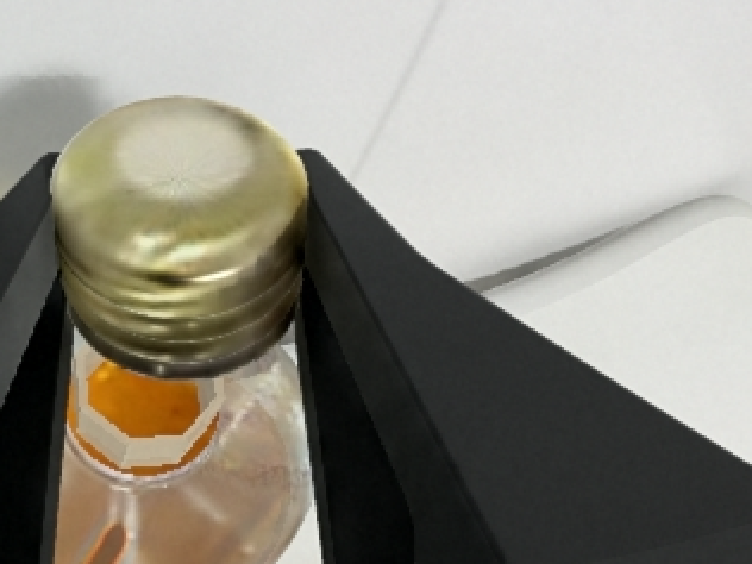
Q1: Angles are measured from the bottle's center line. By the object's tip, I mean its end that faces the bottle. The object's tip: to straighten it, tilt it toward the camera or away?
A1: Away, by 9°.

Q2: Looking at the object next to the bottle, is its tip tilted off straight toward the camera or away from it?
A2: Its tip is tilted off toward the camera.

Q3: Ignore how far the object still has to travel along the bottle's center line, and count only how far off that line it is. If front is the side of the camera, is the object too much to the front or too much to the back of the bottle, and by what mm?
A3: Too much to the back, 1.7 mm.

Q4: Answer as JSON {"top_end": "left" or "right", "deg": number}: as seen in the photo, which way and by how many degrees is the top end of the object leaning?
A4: {"top_end": "left", "deg": 10}

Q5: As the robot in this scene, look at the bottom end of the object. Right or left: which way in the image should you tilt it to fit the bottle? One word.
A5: left
